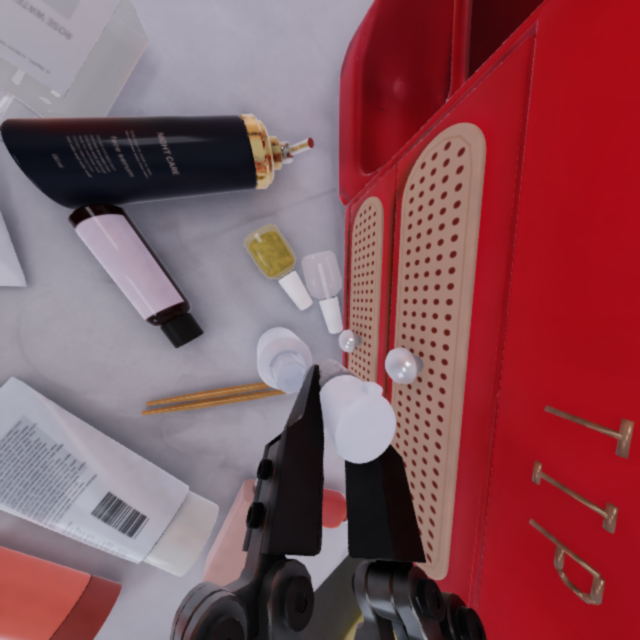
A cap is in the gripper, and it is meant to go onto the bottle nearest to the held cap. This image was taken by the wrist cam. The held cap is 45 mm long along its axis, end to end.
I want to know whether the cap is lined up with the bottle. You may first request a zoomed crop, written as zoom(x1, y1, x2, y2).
zoom(240, 340, 380, 480)
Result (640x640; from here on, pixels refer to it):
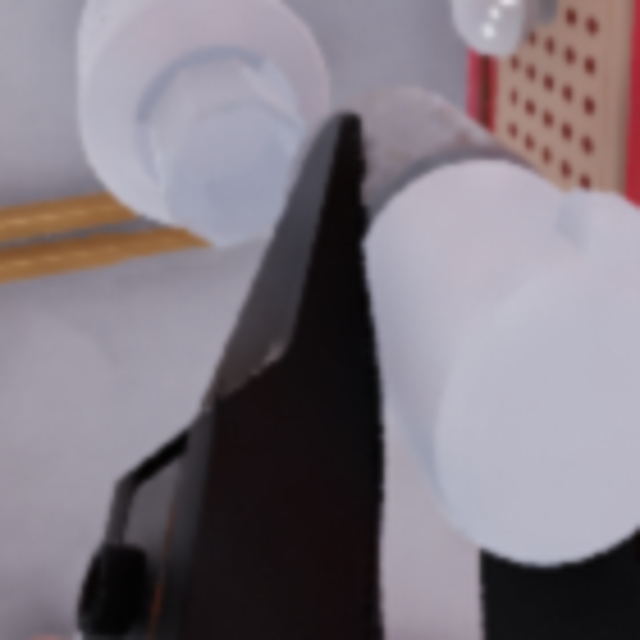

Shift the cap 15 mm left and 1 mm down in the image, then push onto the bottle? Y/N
Yes. It's already straight, so go ahead.

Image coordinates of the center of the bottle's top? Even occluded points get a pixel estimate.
(239, 172)

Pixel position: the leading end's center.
(385, 187)

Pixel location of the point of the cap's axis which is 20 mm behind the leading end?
(450, 262)

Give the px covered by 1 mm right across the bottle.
7.9

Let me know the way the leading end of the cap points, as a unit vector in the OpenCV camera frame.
[-0.30, -0.08, 0.95]

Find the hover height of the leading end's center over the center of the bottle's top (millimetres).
13 mm

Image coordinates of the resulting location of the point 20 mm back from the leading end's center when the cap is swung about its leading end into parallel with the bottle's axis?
(450, 266)

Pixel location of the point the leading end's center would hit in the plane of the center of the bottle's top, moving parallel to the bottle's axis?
(353, 148)
